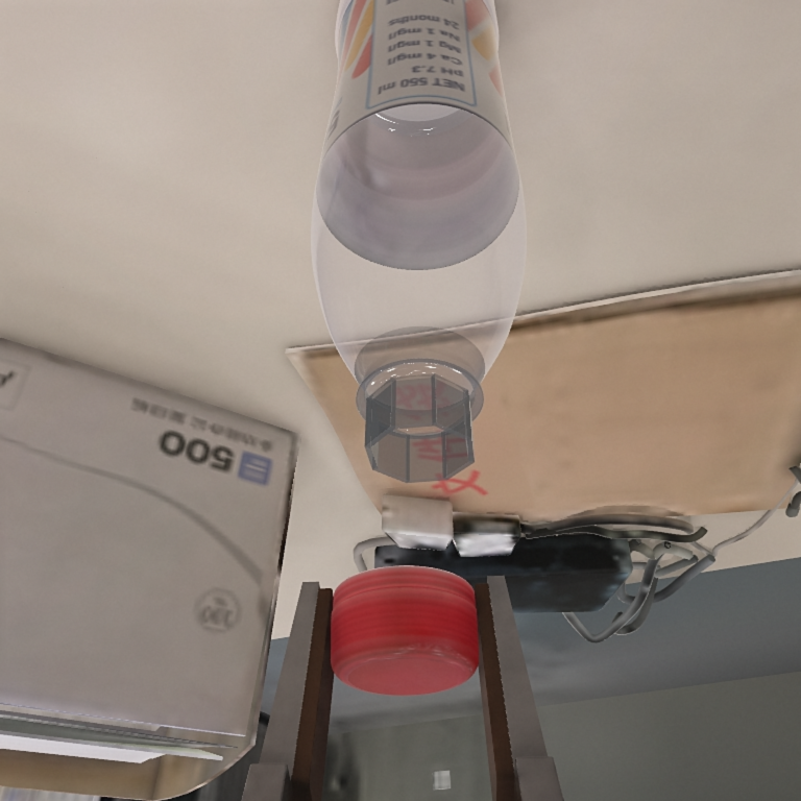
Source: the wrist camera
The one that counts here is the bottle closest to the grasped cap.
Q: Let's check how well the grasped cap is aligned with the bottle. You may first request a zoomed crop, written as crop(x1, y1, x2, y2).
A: crop(180, 310, 550, 680)
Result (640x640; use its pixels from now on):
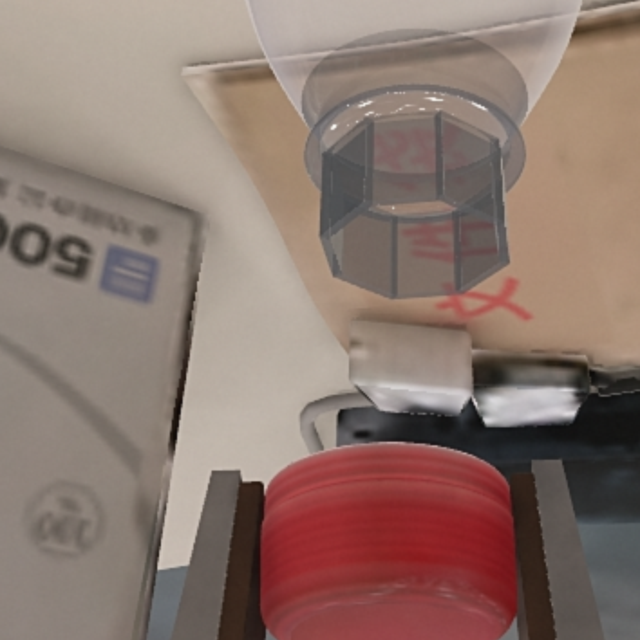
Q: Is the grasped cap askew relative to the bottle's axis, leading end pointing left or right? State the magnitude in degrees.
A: left, 1.0 degrees
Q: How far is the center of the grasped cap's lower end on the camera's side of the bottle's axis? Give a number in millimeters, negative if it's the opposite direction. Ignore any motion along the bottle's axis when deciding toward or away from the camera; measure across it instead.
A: -11.8
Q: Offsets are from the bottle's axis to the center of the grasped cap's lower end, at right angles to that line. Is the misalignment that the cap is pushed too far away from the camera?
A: Yes
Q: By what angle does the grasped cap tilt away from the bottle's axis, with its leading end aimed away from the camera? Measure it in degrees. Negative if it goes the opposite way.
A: 0.2
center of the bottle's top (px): (415, 249)
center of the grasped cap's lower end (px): (387, 493)
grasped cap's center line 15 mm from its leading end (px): (389, 609)
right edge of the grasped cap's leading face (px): (509, 491)
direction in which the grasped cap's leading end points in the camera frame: [-0.01, -0.79, 0.61]
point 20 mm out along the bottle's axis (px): (417, 380)
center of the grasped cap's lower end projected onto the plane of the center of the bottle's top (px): (388, 294)
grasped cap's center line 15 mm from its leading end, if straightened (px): (387, 609)
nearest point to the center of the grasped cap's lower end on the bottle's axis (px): (418, 455)
